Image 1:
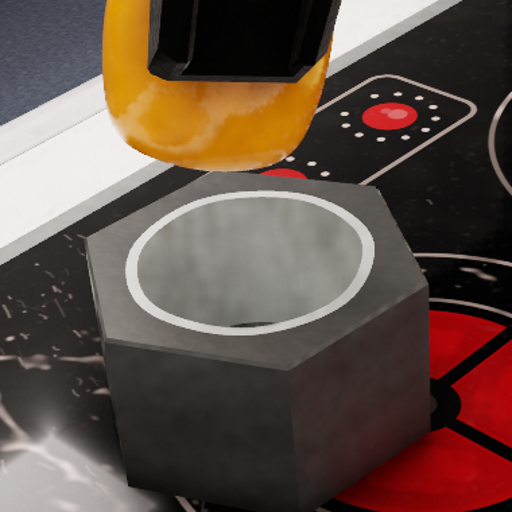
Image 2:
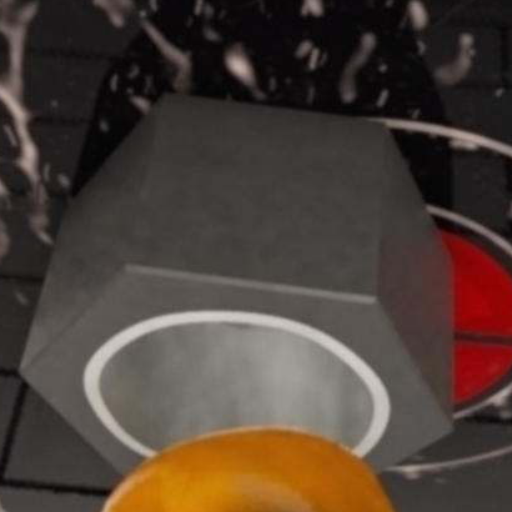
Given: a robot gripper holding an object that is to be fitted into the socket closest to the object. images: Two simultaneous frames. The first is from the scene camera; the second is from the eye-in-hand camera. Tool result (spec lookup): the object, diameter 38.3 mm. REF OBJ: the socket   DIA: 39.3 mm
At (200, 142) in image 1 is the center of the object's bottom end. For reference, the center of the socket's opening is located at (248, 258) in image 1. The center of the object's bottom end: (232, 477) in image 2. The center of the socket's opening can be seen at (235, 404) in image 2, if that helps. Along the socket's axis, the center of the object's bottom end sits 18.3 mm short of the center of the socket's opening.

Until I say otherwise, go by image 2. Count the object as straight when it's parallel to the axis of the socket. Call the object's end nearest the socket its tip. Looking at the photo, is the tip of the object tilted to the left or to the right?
To the left.
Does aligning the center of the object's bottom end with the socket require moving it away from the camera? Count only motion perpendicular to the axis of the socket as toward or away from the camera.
Yes
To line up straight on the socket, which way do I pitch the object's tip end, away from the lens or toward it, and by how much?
Away from the lens, 3°
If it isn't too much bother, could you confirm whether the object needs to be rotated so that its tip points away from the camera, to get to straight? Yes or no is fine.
Yes
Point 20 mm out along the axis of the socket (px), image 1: (238, 158)
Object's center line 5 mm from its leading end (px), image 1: (204, 115)
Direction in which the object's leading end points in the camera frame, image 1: [-0.12, 0.88, 0.46]
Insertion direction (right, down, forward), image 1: [0.13, 0.82, 0.56]
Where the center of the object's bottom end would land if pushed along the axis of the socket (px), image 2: (248, 359)
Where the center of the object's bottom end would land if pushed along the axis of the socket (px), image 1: (210, 231)
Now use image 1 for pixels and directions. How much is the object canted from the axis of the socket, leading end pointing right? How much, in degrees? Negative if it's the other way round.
-14
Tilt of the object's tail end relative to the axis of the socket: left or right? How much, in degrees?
Right, 14 degrees
